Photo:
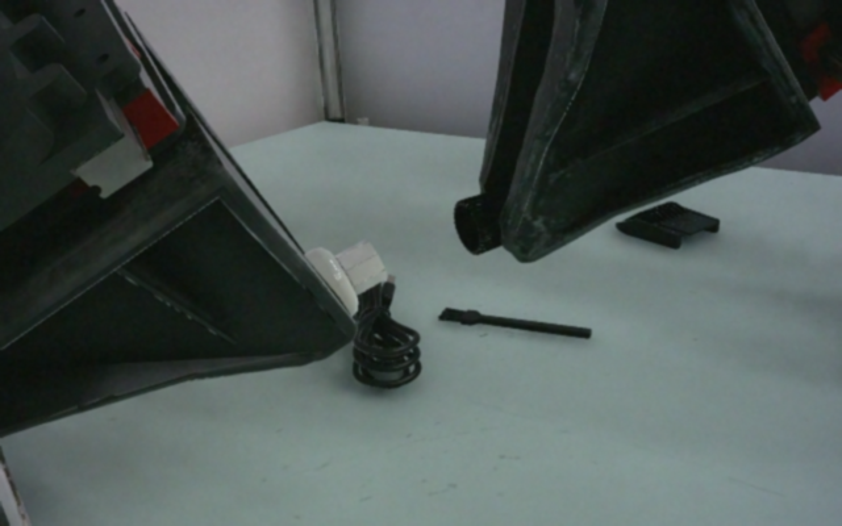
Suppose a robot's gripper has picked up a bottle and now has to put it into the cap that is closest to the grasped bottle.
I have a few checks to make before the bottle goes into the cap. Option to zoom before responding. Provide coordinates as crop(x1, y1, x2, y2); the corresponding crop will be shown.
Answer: crop(280, 120, 510, 350)
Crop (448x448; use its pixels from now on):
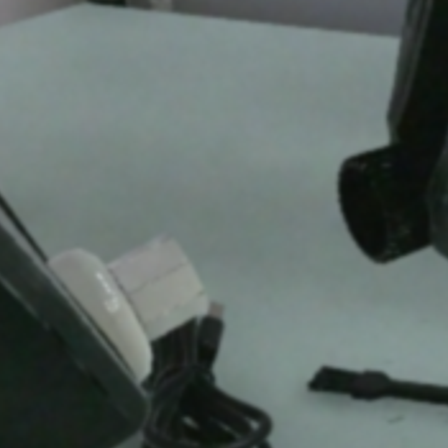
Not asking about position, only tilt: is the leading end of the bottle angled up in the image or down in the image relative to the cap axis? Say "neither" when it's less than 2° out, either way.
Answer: Up
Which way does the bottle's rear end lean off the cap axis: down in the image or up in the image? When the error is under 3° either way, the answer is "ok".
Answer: Down
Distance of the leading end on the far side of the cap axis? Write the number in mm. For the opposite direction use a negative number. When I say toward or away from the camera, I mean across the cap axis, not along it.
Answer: 0
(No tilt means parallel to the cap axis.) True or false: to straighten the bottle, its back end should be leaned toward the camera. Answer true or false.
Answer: true
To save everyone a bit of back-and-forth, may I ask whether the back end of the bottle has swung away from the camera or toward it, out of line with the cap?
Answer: Away
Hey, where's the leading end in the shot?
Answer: (186, 270)
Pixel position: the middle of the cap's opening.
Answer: (363, 212)
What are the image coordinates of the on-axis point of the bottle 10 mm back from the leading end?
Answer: (122, 306)
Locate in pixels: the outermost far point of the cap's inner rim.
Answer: (345, 218)
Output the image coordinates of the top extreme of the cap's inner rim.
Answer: (347, 167)
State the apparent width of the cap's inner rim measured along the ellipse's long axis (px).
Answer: 94
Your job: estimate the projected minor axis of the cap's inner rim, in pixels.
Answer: 39
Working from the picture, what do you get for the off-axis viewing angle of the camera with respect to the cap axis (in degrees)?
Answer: 66
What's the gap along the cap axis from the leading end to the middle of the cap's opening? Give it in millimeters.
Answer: 28 mm
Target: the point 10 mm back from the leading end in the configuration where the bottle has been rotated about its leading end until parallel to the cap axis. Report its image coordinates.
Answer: (118, 294)
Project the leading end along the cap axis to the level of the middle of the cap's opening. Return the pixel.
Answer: (363, 209)
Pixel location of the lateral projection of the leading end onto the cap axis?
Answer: (186, 273)
